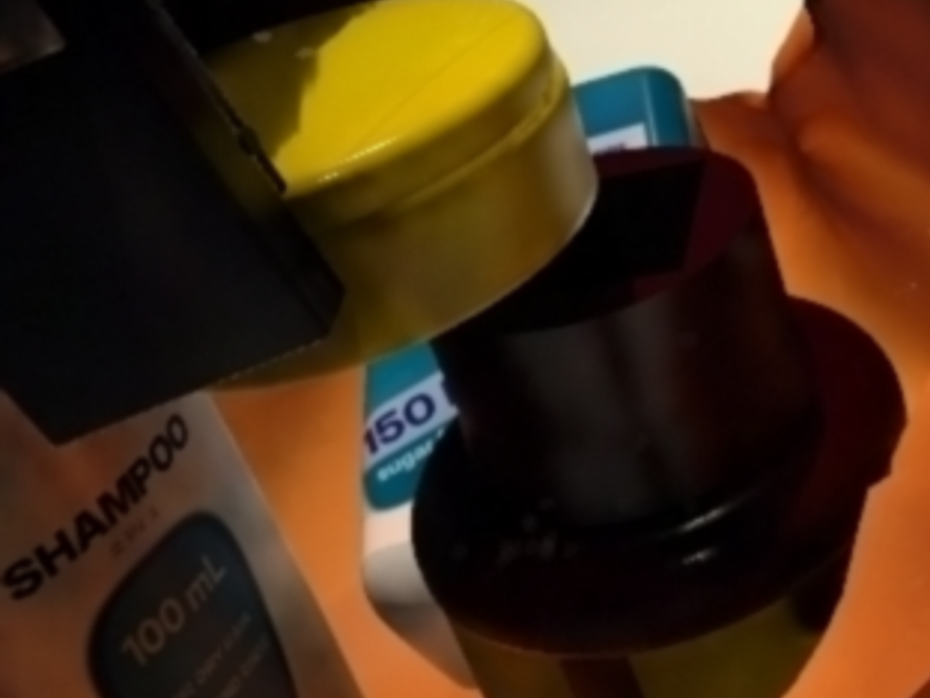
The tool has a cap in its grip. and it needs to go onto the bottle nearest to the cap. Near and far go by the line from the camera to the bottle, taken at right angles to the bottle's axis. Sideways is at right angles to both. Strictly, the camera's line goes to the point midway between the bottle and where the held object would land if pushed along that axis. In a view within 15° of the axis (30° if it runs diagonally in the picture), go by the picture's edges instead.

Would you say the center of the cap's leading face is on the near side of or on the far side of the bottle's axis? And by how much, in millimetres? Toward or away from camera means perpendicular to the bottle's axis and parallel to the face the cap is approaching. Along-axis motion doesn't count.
4.8 mm to the near side

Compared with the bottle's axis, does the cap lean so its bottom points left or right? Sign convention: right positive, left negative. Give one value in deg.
1
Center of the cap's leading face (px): (365,246)
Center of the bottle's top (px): (585,230)
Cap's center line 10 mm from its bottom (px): (318,143)
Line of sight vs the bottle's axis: 64 degrees
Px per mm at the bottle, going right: 11.1
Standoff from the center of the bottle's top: 8.1 mm
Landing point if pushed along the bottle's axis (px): (399,325)
